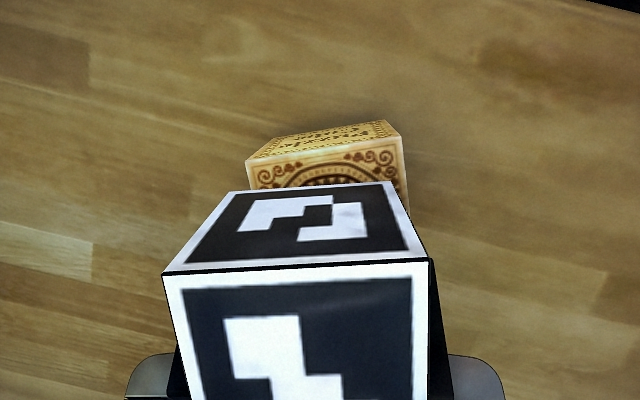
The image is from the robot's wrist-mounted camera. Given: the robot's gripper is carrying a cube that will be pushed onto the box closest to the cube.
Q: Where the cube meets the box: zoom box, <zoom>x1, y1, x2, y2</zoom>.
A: <zoom>160, 50, 510, 400</zoom>
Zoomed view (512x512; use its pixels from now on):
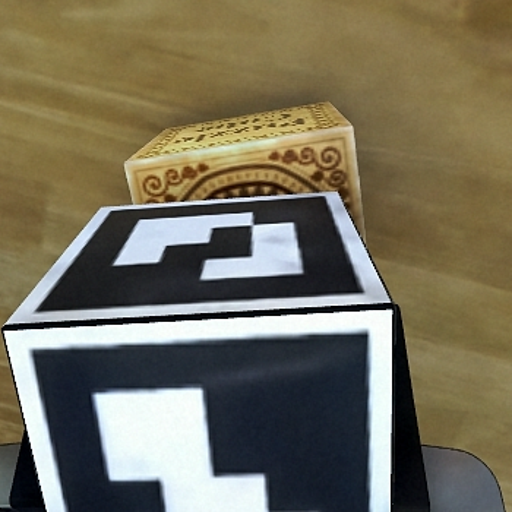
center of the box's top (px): (254,253)
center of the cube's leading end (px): (228,306)
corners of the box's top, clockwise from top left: (121,162), (354,124), (379,339), (168,365)
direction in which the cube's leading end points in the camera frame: [0.03, -0.33, 0.94]
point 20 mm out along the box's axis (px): (251,285)
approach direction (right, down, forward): [0.06, -0.29, 0.95]
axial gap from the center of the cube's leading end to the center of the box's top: 12.2 mm
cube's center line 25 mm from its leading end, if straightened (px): (219,360)
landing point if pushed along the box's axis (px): (231,286)

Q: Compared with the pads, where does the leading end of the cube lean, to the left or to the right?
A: left

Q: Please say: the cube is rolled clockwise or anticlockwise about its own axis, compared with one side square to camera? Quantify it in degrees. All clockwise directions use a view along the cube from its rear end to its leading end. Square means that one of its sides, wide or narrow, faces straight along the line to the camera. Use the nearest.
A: 9.6° anticlockwise

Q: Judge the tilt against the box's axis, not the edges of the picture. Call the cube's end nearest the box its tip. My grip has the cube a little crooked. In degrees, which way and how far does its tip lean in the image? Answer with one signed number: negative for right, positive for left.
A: 1.9°

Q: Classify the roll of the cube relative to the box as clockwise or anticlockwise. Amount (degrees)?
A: 5.3° clockwise

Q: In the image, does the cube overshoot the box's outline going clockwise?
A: Yes.

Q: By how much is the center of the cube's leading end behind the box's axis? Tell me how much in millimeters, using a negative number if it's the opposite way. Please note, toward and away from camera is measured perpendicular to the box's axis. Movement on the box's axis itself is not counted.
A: 10.0

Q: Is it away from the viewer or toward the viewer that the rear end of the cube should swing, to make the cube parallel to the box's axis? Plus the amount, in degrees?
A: 1.7° toward

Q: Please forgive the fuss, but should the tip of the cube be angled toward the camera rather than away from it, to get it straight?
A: No
